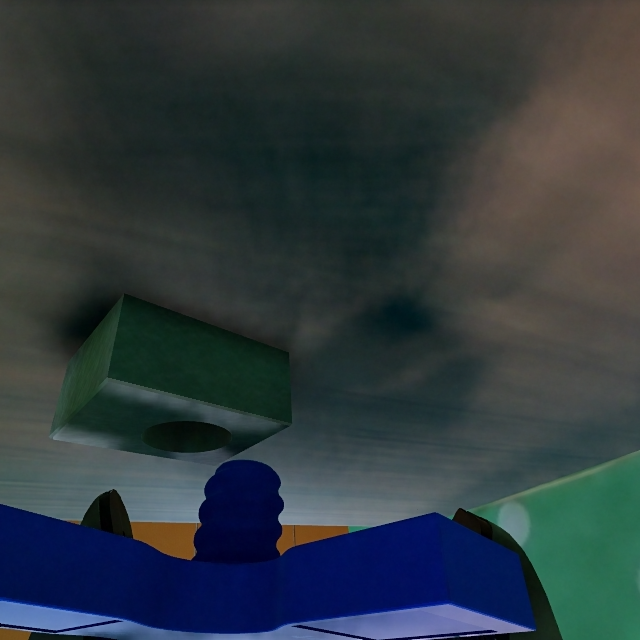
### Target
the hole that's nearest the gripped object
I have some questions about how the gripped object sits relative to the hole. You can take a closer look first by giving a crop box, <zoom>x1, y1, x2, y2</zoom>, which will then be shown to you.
<zoom>70, 310, 400, 640</zoom>
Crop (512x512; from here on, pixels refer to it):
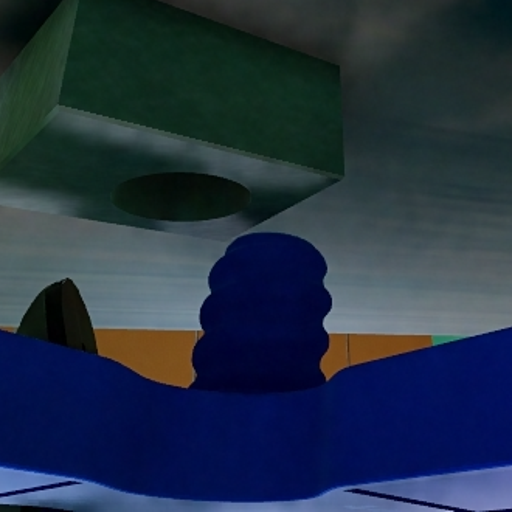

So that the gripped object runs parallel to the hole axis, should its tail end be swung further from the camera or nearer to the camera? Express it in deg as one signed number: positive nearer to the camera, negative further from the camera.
-5

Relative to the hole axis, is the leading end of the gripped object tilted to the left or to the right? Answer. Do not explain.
Right

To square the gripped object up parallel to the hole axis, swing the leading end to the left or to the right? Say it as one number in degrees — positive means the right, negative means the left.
-6

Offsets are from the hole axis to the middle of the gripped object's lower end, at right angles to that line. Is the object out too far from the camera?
Yes

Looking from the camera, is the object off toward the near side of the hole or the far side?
Far side
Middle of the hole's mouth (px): [182, 198]
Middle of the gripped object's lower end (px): [275, 250]
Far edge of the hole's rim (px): [184, 221]
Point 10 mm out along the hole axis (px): [177, 259]
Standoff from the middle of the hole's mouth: 5 mm
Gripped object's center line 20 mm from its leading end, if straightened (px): [274, 372]
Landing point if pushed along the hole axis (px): [276, 221]
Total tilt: 8°
